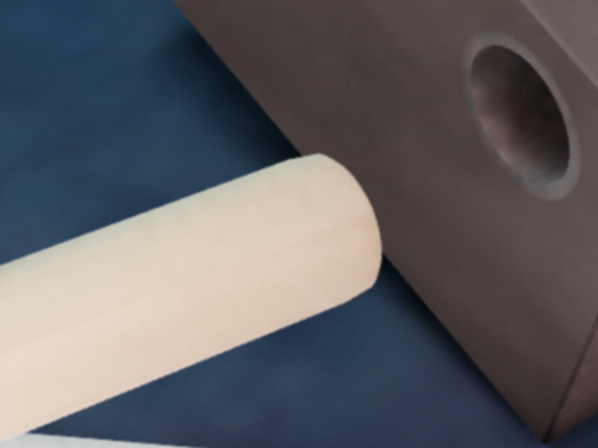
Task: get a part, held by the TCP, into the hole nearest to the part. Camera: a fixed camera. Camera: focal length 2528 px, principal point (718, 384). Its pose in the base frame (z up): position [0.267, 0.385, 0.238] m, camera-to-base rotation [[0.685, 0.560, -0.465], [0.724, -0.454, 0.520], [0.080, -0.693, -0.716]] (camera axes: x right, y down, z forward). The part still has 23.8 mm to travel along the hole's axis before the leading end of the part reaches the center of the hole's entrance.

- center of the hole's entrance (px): (519, 116)
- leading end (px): (354, 216)
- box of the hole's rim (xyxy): [470, 44, 569, 186]
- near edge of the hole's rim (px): (554, 97)
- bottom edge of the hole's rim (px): (555, 184)
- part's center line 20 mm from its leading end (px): (194, 278)
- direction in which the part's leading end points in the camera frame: [0.78, -0.36, 0.52]
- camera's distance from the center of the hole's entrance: 29.2 cm
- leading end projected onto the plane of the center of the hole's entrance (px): (520, 129)
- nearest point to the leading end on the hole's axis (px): (352, 202)
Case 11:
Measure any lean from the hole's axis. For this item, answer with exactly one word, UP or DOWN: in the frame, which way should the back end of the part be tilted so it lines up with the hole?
DOWN
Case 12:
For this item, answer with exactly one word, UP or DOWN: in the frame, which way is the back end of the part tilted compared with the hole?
UP
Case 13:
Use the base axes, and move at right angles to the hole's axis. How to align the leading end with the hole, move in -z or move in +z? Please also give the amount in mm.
2 mm +z
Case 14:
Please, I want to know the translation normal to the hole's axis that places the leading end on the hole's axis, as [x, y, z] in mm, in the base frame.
[-0.2, 0.0, 1.9]
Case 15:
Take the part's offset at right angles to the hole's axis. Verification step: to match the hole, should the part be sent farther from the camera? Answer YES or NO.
NO
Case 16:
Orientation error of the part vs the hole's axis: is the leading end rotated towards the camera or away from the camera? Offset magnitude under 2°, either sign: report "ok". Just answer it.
ok
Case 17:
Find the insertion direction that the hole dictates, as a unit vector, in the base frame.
[0.00, 1.00, 0.00]
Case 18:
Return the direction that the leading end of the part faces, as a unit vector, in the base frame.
[0.09, 0.99, -0.06]
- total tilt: 6°
